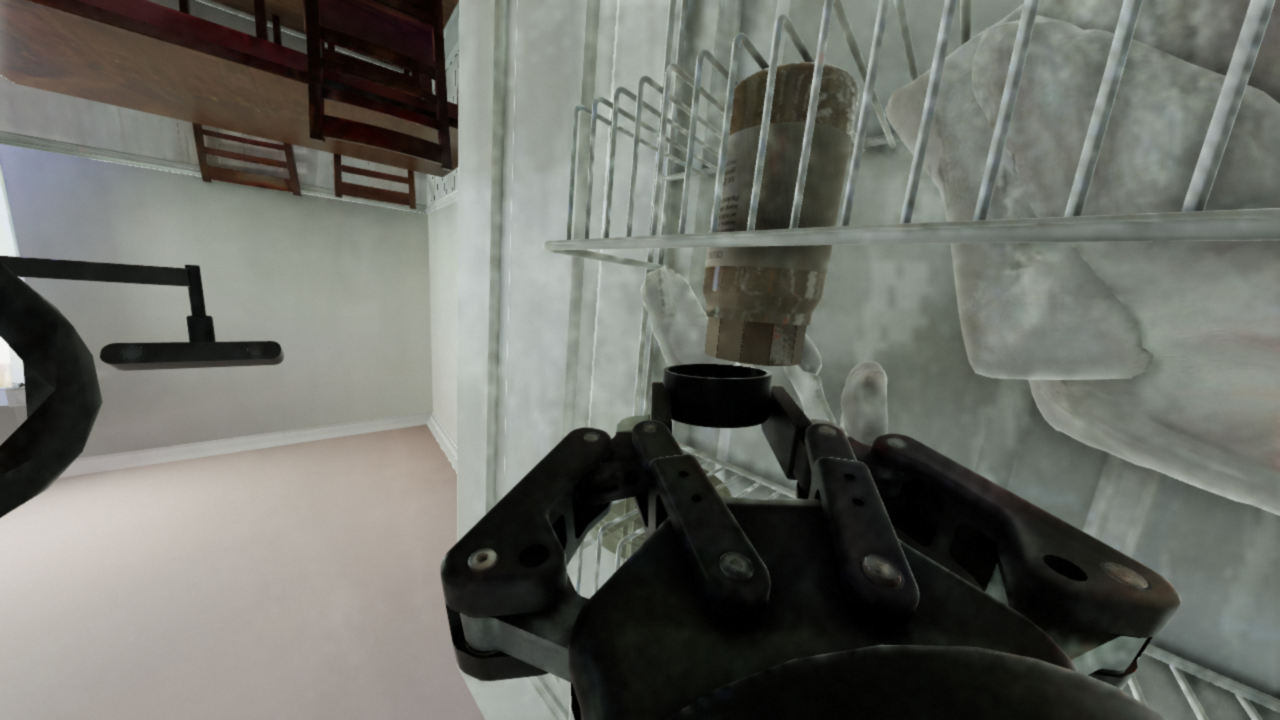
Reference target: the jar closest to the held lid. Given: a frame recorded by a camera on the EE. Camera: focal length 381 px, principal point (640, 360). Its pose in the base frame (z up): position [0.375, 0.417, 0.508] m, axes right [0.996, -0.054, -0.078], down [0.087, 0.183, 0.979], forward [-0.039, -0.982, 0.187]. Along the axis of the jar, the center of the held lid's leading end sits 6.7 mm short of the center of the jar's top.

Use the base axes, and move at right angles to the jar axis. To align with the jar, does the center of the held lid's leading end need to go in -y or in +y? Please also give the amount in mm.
1.3 mm -y
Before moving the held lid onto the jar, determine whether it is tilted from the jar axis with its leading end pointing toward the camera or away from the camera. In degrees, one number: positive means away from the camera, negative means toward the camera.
3
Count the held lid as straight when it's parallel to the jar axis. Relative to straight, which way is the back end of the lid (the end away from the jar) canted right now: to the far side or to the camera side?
Camera side
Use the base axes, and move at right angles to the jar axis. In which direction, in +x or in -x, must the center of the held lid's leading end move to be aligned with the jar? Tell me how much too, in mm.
13.9 mm +x
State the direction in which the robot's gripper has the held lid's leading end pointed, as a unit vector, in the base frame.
[-0.07, -0.07, -1.00]
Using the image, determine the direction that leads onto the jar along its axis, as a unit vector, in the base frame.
[0.00, 0.00, -1.00]
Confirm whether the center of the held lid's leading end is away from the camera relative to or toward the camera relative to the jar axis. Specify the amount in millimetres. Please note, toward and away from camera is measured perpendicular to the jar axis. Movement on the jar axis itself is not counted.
Hard to tell from this view: probably between 10.0 mm toward and 2.0 mm away. I'd look again from closer, or from another side.
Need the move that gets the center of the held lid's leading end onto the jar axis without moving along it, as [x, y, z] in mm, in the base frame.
[13.9, -1.3, 0.0]
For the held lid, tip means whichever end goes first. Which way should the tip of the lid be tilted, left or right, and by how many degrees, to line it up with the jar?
Right, 5 degrees
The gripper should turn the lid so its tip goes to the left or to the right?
So the tip goes to the right.
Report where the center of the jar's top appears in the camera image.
(750, 357)
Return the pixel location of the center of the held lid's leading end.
(716, 370)
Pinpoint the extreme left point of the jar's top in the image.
(704, 351)
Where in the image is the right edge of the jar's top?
(800, 362)
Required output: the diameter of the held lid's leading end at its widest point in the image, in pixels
109
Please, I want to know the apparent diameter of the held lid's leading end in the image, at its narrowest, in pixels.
15
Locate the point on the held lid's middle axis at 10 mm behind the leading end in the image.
(715, 393)
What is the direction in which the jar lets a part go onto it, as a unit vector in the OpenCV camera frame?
[0.08, -0.98, -0.19]
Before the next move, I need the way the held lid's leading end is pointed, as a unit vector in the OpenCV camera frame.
[0.01, -0.99, -0.12]
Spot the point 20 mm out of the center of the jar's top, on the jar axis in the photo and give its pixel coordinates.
(744, 402)
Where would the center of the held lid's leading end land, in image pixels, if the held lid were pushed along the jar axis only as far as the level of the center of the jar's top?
(718, 354)
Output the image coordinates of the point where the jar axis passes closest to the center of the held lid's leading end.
(748, 372)
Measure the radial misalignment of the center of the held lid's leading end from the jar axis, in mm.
14.0
